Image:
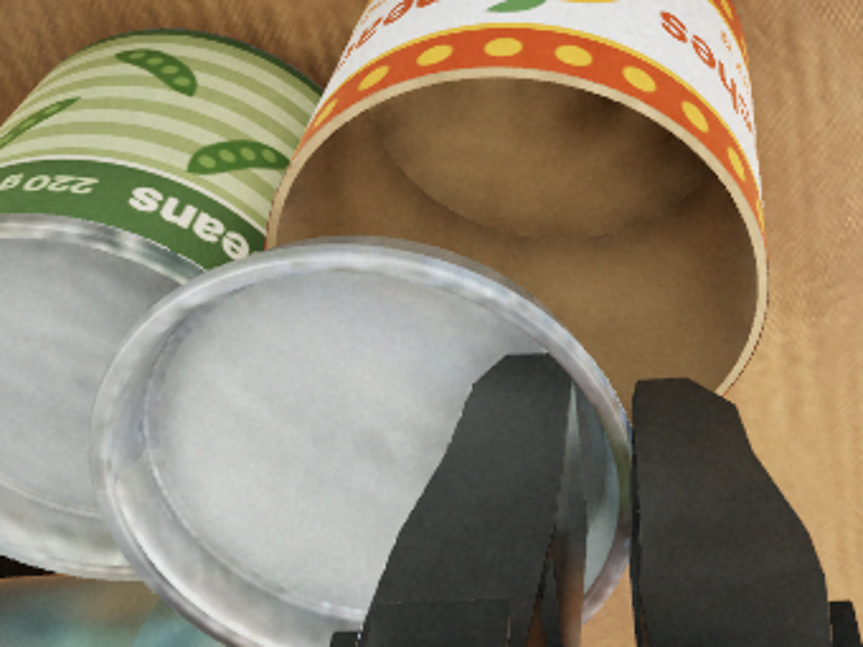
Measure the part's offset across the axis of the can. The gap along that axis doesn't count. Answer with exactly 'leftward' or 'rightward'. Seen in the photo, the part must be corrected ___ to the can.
rightward
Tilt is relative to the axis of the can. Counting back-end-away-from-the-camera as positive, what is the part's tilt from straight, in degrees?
-6.4 degrees
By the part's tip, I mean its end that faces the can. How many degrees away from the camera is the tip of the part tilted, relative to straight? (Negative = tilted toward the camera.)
6.4°
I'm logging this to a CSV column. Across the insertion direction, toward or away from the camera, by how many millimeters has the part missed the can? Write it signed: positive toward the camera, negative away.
-16.9
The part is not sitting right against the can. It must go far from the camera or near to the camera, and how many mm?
Near to the camera, by 16.9 mm.
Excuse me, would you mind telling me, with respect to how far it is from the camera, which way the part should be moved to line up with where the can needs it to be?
Nearer the camera
